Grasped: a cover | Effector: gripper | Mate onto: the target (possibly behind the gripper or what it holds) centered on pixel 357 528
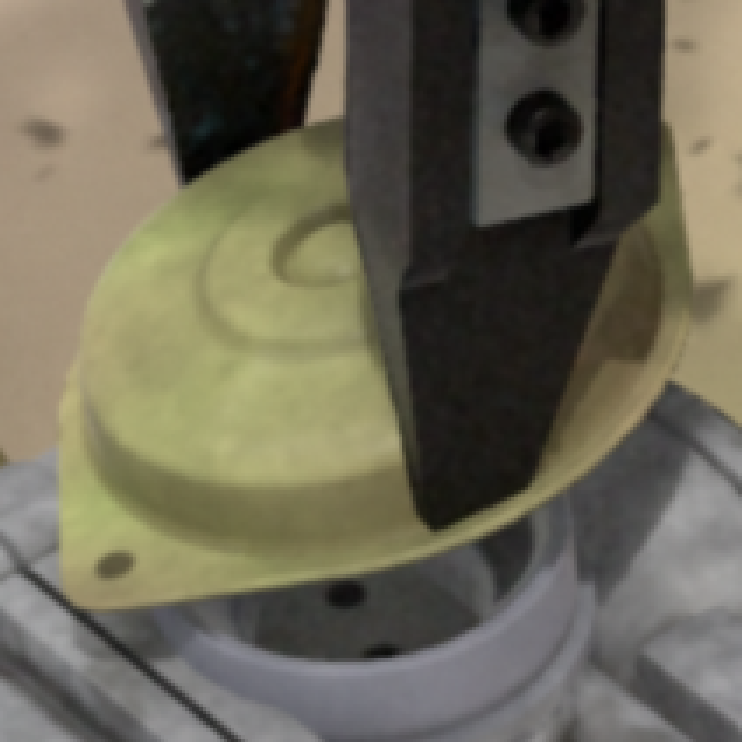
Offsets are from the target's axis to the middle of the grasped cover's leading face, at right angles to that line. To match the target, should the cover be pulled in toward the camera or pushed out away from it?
Pulled in

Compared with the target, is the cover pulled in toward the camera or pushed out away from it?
Pushed out

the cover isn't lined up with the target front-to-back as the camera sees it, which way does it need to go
forward, toward the camera

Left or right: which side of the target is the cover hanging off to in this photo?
right

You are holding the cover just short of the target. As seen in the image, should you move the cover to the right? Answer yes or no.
No

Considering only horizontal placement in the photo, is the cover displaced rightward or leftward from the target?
It's displaced rightward.

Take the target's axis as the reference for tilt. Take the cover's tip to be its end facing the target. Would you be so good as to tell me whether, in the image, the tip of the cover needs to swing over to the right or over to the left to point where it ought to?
It needs to swing 11.3° over to the left.

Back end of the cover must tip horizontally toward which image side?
Right

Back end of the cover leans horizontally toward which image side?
Left
